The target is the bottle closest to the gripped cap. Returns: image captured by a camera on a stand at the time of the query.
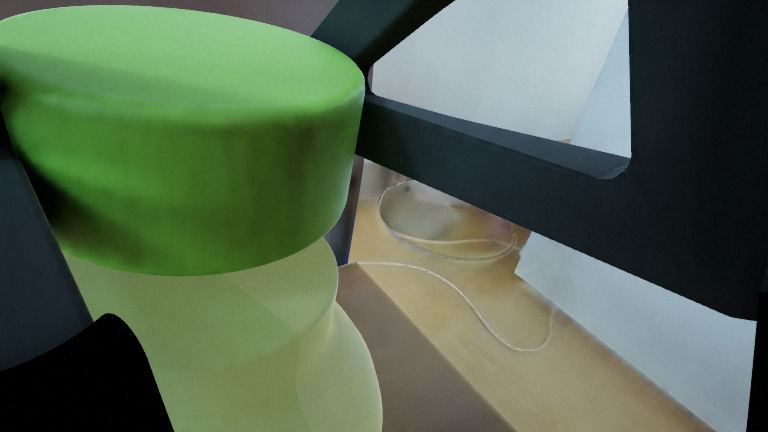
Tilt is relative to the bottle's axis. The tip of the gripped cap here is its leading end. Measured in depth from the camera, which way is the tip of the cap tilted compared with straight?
Away from the camera
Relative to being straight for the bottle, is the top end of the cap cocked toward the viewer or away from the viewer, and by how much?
Toward the viewer, 2°
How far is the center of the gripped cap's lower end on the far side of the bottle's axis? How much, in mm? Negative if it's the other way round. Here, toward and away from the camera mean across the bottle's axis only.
12.3
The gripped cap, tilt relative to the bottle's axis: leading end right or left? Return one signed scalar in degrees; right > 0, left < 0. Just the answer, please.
0
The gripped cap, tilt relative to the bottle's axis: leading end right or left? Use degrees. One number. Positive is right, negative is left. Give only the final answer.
0
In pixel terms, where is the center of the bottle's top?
(205, 261)
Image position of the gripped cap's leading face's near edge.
(207, 279)
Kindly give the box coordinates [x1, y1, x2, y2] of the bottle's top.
[38, 193, 338, 373]
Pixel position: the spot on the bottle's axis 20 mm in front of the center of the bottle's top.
(201, 141)
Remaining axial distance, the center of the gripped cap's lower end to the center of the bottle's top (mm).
7.3 mm
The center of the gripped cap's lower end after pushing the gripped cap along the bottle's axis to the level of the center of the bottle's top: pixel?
(204, 217)
